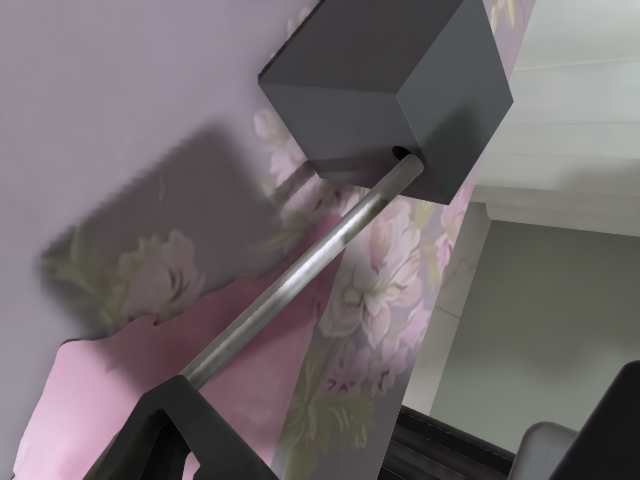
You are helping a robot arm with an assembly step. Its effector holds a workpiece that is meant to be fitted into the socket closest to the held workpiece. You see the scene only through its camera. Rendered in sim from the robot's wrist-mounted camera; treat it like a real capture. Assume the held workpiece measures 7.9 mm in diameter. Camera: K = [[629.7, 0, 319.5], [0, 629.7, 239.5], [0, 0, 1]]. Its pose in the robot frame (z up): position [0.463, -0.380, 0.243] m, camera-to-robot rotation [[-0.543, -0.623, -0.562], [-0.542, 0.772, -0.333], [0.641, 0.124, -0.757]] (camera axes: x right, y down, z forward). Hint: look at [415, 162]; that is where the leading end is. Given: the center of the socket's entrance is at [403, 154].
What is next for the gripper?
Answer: Swing the workpiece's rear end 10.6° right, pivoting on its leading end. Move the workpiece 5 mm left and 4 mm away from the camera. Then push it straight in.

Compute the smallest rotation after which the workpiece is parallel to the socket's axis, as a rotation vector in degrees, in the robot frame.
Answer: [7, 0, 8]

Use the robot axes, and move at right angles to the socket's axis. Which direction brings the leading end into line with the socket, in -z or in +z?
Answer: -z

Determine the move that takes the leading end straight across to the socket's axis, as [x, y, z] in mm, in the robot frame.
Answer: [1.8, 0.0, -6.1]

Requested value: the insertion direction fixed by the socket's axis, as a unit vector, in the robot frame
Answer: [0.00, -1.00, 0.00]
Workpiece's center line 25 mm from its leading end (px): [369, 206]
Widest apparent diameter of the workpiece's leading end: 22 px
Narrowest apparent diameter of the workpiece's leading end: 11 px
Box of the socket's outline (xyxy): [391, 145, 414, 164]
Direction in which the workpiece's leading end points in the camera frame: [0.69, -0.66, 0.32]
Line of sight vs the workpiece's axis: 60.6°
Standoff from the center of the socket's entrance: 2 mm
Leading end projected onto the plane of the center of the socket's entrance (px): [418, 158]
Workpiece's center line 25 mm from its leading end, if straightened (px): [380, 215]
